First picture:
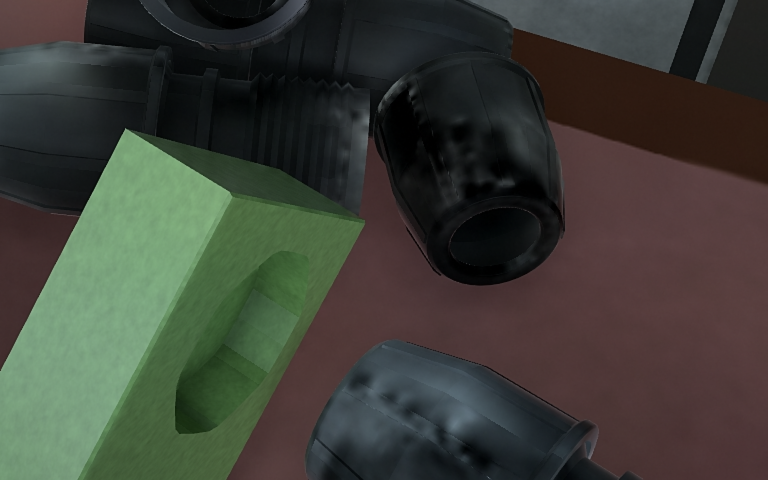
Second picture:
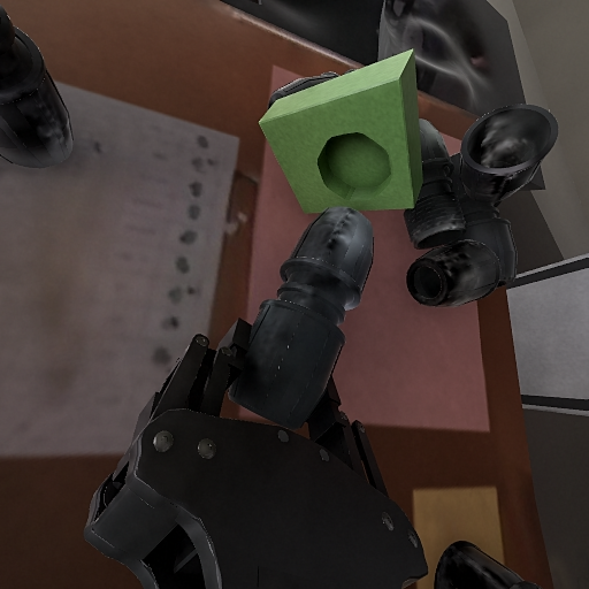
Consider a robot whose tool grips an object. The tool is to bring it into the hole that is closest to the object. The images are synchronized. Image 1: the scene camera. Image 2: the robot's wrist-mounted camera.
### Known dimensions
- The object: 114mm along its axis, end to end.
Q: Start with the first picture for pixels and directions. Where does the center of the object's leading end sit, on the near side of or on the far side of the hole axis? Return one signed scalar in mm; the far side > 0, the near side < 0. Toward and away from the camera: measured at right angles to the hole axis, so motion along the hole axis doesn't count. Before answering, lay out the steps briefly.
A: The first picture: leading end at [350, 407], hole at [244, 343]
The second picture: leading end at [345, 227], hole at [352, 170]
Let g be the gap along the axis, d the offset away from the first picture's camera, and s the offset downward in the first picture
s ≈ -0.8 mm
In the first picture it looks 25.8 mm out along the axis: 0.93 g + 0.36 d = 25.8
In the second picture it looks 28.9 mm out along the axis: 0.64 g + 0.7 d + 0.32 s = 28.9
Solving: g = 18.0 mm, d = 25.2 mm
Answer: 25.2
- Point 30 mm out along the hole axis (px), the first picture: [369, 424]
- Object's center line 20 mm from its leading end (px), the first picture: [429, 458]
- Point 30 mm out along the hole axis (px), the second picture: [333, 208]
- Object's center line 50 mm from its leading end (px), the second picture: [315, 294]
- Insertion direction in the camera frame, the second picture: [0.41, -0.83, 0.38]
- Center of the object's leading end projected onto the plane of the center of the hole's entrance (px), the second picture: [354, 206]
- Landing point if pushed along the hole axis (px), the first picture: [283, 363]
